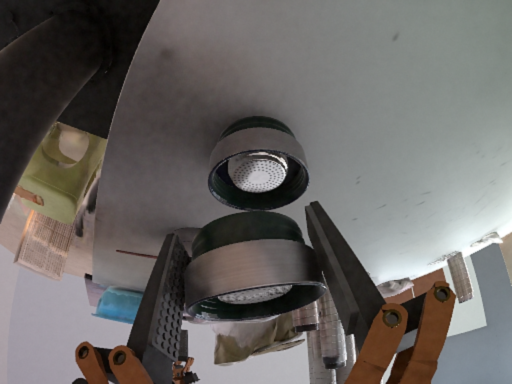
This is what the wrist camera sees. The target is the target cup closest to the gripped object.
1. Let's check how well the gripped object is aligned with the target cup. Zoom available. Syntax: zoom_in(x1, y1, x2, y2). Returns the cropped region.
zoom_in(120, 70, 380, 330)
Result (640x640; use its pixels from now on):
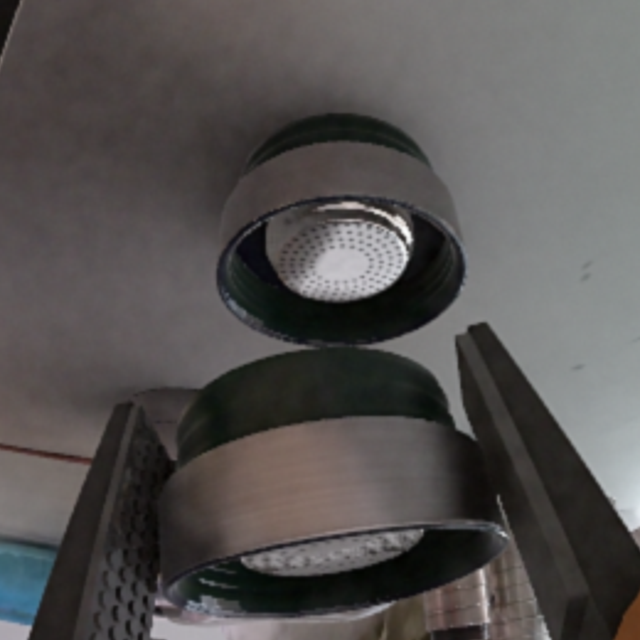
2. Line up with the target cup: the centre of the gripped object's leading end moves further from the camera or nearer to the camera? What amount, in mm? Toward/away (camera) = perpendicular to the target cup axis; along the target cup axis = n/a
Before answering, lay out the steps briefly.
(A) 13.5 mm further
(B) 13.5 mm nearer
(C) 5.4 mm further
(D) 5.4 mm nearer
Leading end at [312, 424], target cup at [342, 285]
Gap along the axis ≈ 41.9 mm
Pushed straight in, it lands at [309, 274]
Its miss has a component of 12.2 px nearer to the camera
Scale that way ≈ 2.25 px/mm
Offset = 12.2 / 2.25 = 5.4 mm
So: C
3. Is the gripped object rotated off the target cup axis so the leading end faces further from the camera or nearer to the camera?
further
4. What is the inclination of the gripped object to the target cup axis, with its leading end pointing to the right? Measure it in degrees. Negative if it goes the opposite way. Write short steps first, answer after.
Leading end at [312, 424]
30 mm back along its center line: [333, 552]
If it were straight, that would be at [316, 557]
The difference has a component of 17.3 px to the right
At about 4.95 px/mm, that's 17.3 / 4.95 = 3.5 mm
Its tail end leans asin(3.5 / 30) = 7° that way, so its leading end points to the left
So: -7
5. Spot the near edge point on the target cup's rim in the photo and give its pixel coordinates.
[342, 200]
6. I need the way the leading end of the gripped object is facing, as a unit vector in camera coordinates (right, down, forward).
[-0.16, -0.75, 0.64]
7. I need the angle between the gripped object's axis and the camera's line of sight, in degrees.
62
